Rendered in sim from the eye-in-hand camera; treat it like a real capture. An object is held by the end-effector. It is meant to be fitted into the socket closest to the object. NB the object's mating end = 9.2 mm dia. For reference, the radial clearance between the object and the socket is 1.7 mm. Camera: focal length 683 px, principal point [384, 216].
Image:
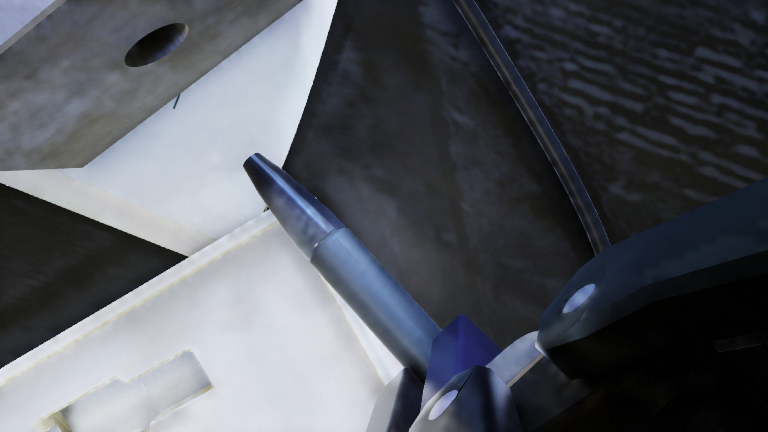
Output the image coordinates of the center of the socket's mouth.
[157, 45]

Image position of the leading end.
[251, 160]

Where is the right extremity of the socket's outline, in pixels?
[187, 26]

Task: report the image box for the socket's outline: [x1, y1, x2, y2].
[124, 23, 188, 67]

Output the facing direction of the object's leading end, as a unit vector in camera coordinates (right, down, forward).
[-0.67, -0.71, 0.19]

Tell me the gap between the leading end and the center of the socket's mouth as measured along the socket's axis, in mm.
25 mm

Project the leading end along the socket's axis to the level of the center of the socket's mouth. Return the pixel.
[175, 49]

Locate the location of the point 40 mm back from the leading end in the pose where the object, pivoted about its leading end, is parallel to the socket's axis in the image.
[373, 338]

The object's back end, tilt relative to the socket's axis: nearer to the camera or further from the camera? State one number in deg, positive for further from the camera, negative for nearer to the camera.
-12.6

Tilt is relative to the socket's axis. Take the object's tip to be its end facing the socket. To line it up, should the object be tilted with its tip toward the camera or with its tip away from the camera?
Tilt it 12.6° with its tip toward the camera.

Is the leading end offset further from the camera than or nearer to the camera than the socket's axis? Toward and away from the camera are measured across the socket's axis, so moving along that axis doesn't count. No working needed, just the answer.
Further

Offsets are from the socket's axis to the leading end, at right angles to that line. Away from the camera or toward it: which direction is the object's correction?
Toward the camera.

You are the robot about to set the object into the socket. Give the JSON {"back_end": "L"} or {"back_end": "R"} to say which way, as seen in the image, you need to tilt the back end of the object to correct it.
{"back_end": "L"}

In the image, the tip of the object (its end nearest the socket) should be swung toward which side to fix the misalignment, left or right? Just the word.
right
